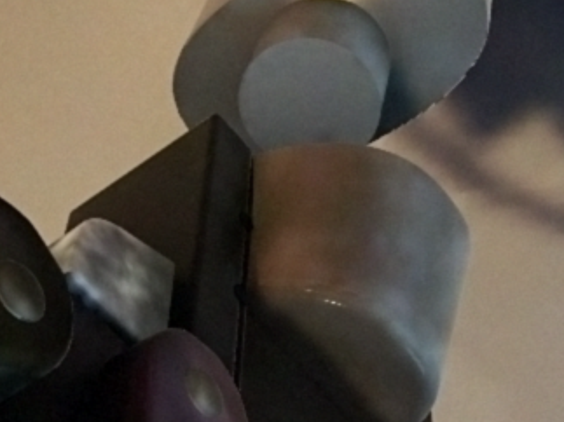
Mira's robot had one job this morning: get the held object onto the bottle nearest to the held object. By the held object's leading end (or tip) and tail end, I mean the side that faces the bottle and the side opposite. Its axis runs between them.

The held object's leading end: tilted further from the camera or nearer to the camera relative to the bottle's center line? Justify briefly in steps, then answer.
If it were straight, the held object would be seen about 34° from end-on
It's seen about 48° from end-on
Its tail end leans 48 - 34 = 14° further from the camera, so its leading end points nearer to the camera
Answer: nearer
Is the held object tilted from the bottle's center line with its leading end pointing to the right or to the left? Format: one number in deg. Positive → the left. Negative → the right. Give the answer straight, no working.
-3
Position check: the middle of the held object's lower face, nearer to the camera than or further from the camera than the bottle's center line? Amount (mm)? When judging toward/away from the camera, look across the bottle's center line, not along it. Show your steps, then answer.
Leading end at (278, 259), bottle at (308, 105)
Gap along the axis ≈ 25.3 mm
Pushed straight on, it lands at (308, 152)
Its miss has a component of 45.8 px further from the camera
Scale that way ≈ 6.99 px/mm
Offset = 45.8 / 6.99 = 6.6 mm
Answer: 6.6 mm further
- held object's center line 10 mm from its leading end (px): (255, 323)
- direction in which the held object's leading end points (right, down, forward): [0.29, -0.71, 0.64]
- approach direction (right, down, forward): [0.20, -0.56, 0.80]
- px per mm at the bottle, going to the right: 8.0
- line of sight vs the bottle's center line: 27 degrees
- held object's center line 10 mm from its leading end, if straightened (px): (263, 309)
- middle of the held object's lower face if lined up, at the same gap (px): (277, 207)
